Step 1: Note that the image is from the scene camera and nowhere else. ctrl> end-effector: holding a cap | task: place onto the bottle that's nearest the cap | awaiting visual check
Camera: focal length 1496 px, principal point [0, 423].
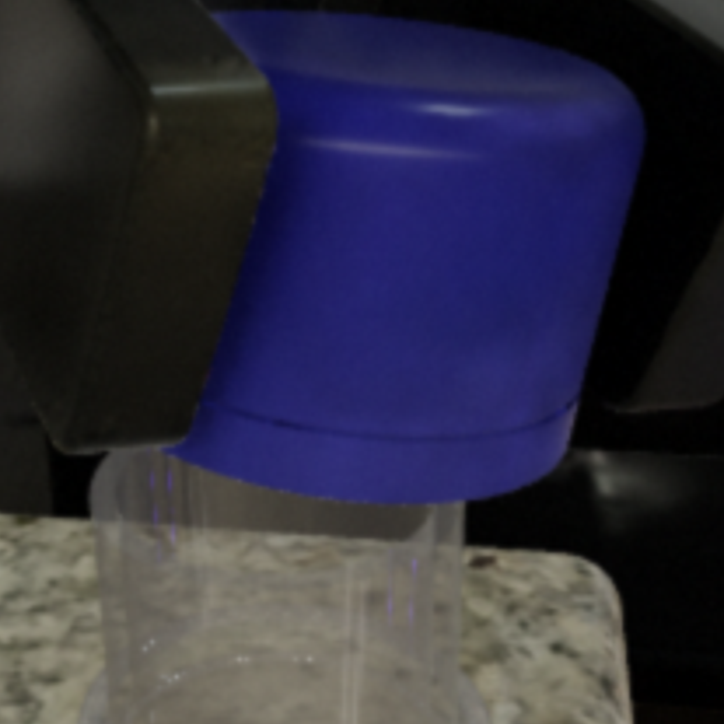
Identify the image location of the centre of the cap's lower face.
[321, 398]

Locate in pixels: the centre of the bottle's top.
[273, 485]

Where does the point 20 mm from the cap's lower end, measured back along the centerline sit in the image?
[374, 84]

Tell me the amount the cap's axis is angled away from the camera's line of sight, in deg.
68°

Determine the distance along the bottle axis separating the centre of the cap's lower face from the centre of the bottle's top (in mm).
8.2 mm

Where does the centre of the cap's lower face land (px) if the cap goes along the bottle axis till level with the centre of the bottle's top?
[321, 507]

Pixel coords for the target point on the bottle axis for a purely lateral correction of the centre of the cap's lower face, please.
[271, 378]

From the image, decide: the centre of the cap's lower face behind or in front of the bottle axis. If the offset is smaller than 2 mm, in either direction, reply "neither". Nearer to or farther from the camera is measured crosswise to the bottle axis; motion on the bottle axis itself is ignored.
In front

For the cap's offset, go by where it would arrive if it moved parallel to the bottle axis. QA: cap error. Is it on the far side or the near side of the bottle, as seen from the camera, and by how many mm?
Near side, 2.9 mm

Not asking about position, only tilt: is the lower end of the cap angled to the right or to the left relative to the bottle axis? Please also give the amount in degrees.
Left, 9°

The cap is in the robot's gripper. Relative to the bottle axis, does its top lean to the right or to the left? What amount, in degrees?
Right, 9°

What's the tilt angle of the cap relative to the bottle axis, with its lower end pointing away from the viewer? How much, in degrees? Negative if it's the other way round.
-5

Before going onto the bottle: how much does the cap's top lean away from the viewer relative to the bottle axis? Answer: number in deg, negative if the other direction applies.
5
